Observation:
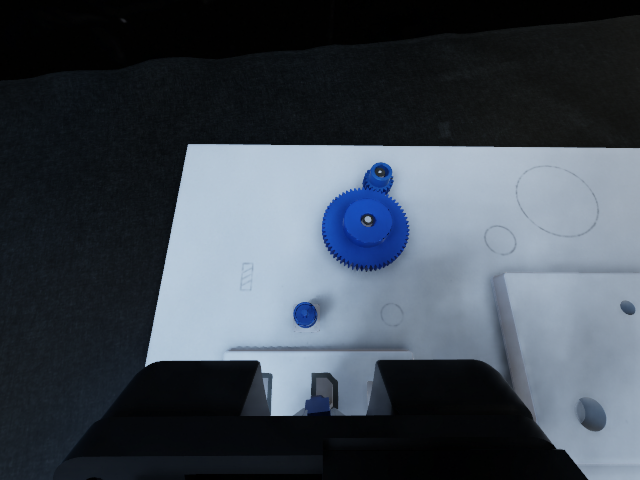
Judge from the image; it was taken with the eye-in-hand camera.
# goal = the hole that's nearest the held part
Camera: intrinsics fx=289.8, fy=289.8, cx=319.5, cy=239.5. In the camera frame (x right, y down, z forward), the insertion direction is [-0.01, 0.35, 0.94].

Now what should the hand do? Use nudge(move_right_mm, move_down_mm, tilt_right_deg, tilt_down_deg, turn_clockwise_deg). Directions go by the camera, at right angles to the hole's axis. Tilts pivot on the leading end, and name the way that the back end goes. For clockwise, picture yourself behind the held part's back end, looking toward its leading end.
nudge(3.1, -6.3, 1, -12, 0)
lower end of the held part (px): (319, 411)
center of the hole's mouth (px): (324, 395)
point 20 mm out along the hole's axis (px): (325, 401)
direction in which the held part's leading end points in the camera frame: [0.00, 0.14, 0.99]
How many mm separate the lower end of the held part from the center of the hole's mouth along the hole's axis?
Hard to tell when looking along the axis: about 0 to 13 mm. A look from the side would help.
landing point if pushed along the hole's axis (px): (319, 407)
